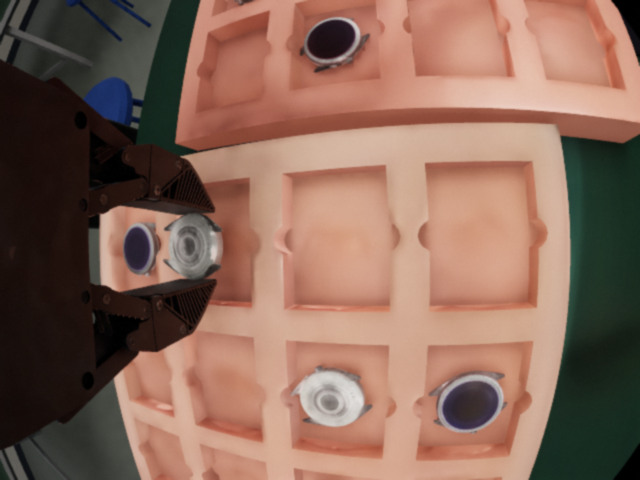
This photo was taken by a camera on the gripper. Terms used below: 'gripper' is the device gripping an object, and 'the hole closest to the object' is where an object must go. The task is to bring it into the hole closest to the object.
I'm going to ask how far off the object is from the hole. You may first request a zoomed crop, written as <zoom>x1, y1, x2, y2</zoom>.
<zoom>50, 130, 320, 400</zoom>
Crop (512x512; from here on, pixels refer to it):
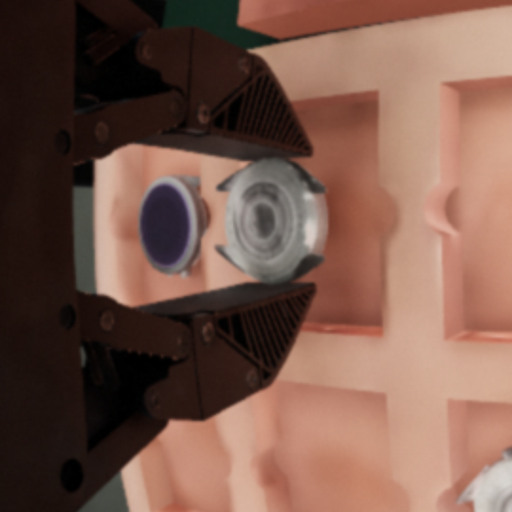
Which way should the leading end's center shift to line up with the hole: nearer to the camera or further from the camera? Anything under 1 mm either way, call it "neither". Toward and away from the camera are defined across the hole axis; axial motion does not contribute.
Nearer
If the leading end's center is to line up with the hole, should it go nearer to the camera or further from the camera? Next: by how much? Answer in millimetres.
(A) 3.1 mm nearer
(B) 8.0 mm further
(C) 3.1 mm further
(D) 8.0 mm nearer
D
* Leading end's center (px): [281, 220]
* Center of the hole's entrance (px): [305, 215]
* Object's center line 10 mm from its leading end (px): [262, 221]
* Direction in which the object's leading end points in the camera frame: [0.30, 0.00, 0.95]
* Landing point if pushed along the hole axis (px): [287, 220]
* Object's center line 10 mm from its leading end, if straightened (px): [262, 221]
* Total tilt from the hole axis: 1°
